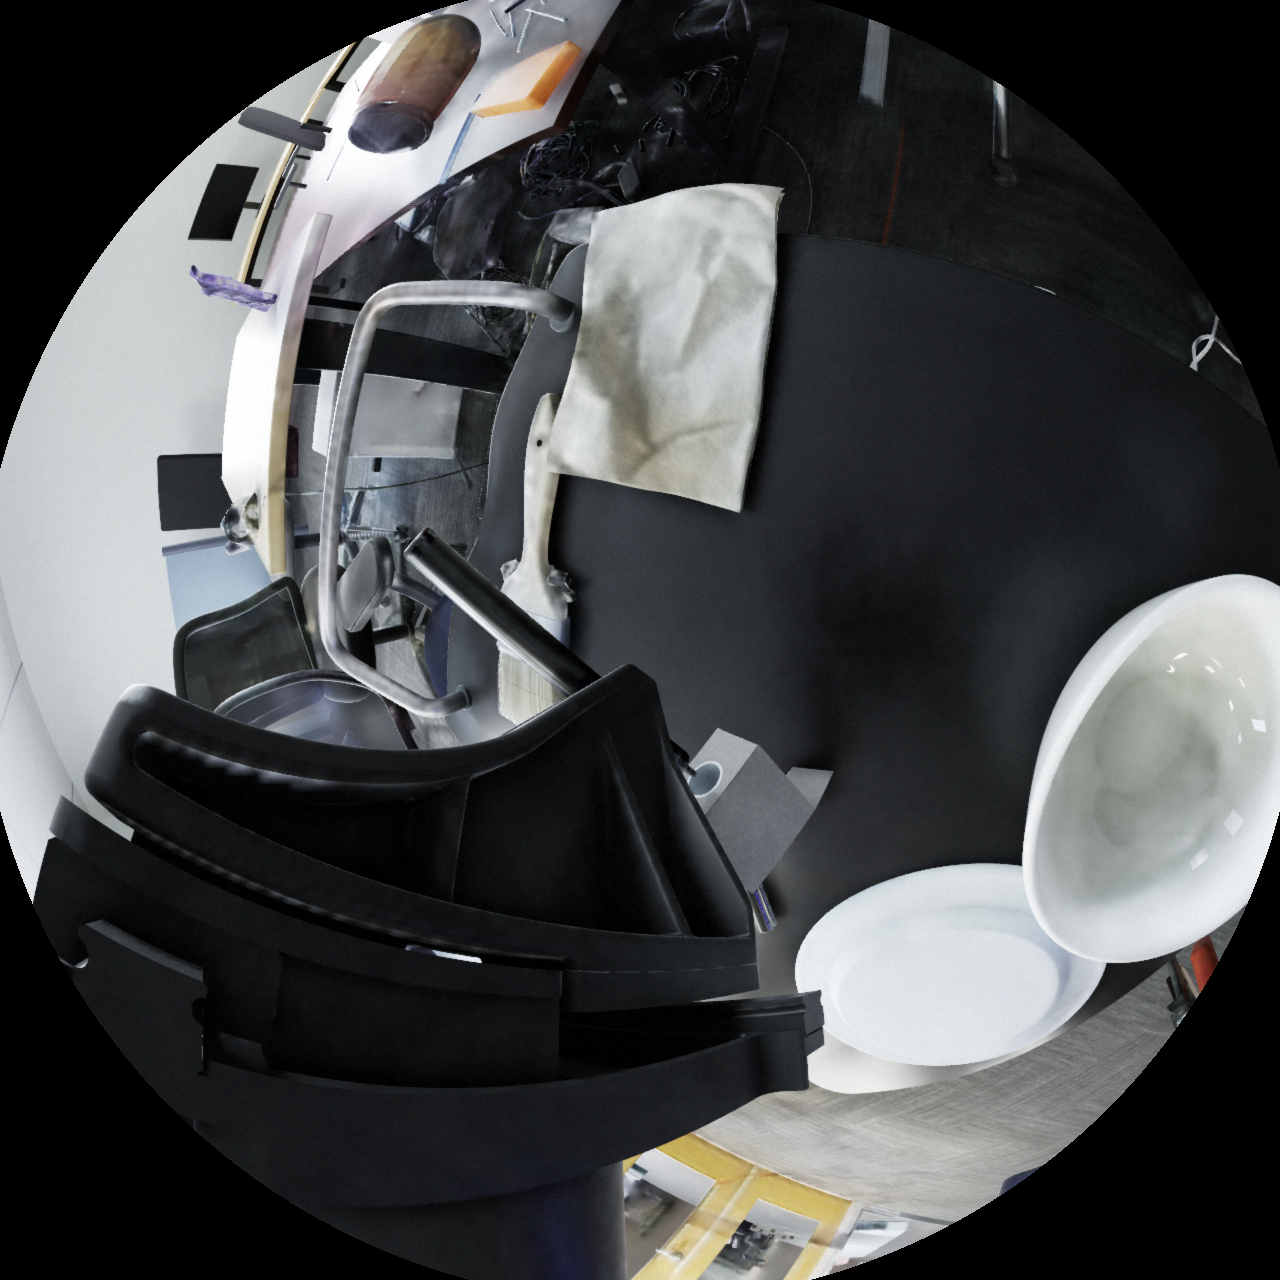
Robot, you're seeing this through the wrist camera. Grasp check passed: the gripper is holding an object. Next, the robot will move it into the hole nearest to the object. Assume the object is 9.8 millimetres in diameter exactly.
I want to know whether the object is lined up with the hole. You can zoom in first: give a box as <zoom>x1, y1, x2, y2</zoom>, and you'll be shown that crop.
<zoom>650, 710, 750, 810</zoom>
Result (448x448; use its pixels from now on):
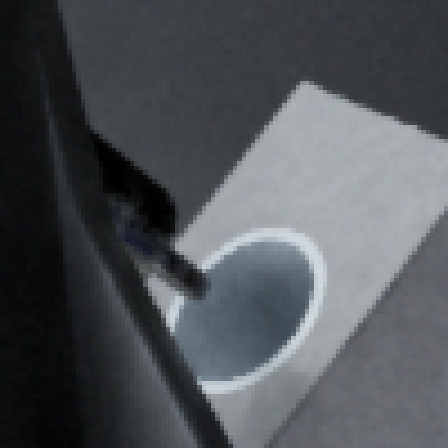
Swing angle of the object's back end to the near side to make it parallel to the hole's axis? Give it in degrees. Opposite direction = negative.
-4
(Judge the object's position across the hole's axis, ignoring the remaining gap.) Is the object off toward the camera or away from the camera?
toward the camera
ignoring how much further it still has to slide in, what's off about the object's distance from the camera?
it's too close
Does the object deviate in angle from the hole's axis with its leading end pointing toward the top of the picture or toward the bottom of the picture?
Up
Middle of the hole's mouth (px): [242, 309]
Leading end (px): [204, 293]
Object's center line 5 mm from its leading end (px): [164, 262]
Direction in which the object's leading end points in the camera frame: [0.63, 0.61, 0.47]
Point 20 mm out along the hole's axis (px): [84, 163]
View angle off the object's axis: 45°
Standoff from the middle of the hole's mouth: 7 mm
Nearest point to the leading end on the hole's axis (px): [188, 259]
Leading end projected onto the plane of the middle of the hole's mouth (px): [259, 343]
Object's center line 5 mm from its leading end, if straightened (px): [164, 257]
